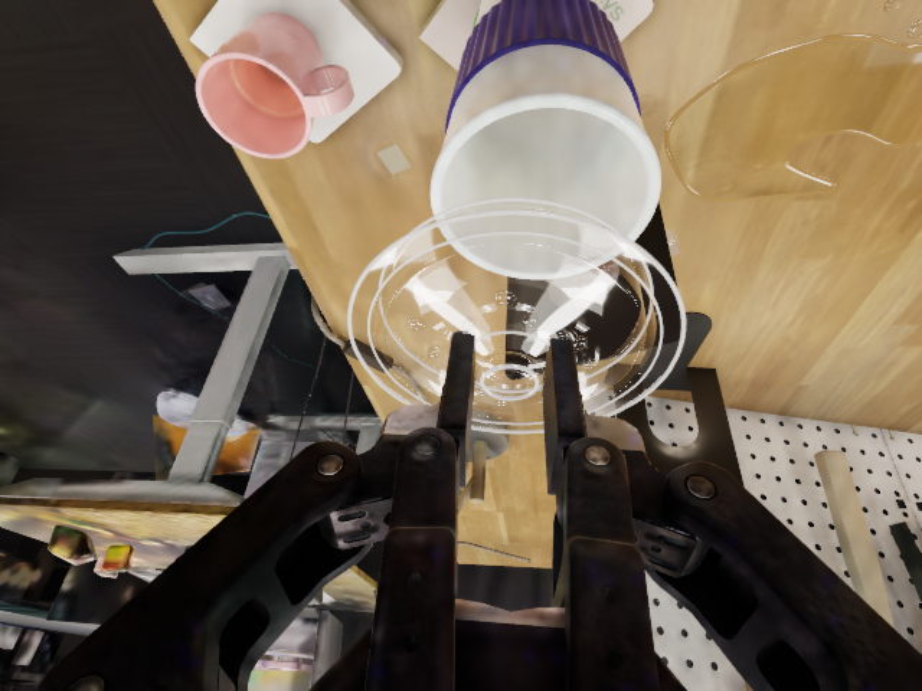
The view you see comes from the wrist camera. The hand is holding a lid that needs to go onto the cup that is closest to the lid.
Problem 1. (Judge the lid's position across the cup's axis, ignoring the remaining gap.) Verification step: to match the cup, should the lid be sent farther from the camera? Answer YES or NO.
YES
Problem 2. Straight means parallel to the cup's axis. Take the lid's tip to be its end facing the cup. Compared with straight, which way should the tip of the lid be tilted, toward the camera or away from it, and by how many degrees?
Toward the camera, 5.3°
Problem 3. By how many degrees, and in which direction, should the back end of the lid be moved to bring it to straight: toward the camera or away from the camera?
5.3°, away from the camera
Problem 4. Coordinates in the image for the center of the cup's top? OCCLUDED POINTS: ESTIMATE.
(542, 204)
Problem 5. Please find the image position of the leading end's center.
(511, 311)
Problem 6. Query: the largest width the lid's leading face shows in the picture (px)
274
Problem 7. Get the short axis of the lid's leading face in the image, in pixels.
193
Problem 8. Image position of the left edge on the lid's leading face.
(381, 312)
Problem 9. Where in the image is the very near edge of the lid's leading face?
(507, 195)
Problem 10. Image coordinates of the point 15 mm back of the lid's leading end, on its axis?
(510, 349)
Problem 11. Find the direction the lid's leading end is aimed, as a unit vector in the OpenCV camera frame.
[0.09, -0.76, 0.64]
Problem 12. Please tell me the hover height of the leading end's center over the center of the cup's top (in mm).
65.7
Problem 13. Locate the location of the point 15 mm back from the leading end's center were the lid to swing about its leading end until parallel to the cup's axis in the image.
(510, 352)
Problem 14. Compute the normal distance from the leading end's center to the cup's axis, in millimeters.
17.5
